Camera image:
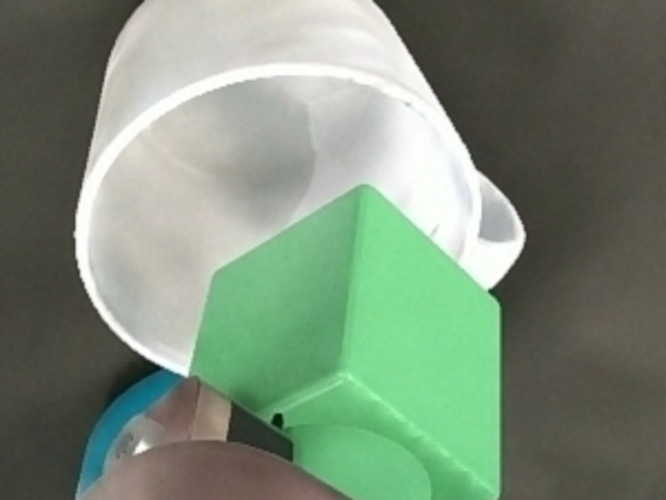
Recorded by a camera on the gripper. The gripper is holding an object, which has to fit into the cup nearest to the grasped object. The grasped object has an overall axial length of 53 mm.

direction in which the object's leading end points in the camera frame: [0.07, -0.66, 0.75]
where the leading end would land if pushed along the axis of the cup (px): (343, 233)
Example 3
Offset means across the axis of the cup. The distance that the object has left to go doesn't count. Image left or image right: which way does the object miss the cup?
Image right
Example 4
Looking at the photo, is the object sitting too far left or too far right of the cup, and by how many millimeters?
Too far right, 9.3 mm
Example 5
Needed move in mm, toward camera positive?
1.3 mm
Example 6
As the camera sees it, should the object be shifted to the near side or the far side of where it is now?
the near side
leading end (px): (356, 287)
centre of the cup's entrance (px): (283, 238)
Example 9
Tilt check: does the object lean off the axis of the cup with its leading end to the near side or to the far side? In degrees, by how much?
near side, 5°
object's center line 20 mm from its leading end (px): (343, 393)
